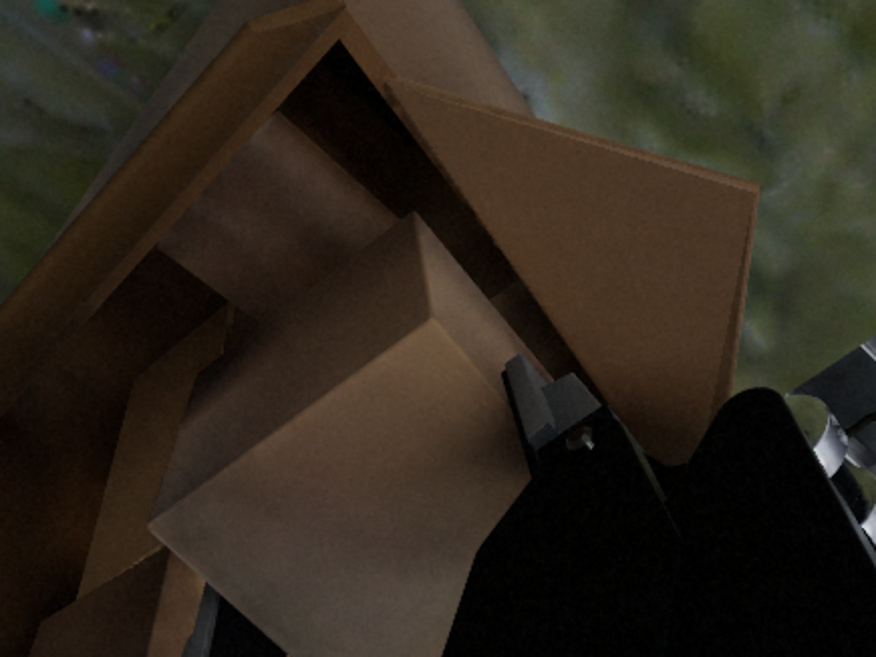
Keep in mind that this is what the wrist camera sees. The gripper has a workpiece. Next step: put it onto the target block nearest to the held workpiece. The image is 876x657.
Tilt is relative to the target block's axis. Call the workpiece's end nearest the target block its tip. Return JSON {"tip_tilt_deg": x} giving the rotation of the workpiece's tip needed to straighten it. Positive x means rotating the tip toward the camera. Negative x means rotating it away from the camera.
{"tip_tilt_deg": 14}
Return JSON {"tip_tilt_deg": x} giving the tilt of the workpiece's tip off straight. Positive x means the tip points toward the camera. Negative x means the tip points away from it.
{"tip_tilt_deg": -14}
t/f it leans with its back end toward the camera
true
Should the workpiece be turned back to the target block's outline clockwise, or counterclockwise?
counterclockwise
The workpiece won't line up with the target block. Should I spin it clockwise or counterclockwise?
Spin it 5° counterclockwise.
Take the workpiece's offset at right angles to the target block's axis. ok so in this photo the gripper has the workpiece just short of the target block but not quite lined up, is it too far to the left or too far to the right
too far to the right
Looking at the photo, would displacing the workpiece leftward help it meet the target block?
Yes
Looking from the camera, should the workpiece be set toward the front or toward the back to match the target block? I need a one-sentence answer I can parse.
It should be set toward the back.
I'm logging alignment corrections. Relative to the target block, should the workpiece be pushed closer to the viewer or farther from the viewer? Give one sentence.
It should be pushed farther from the viewer.
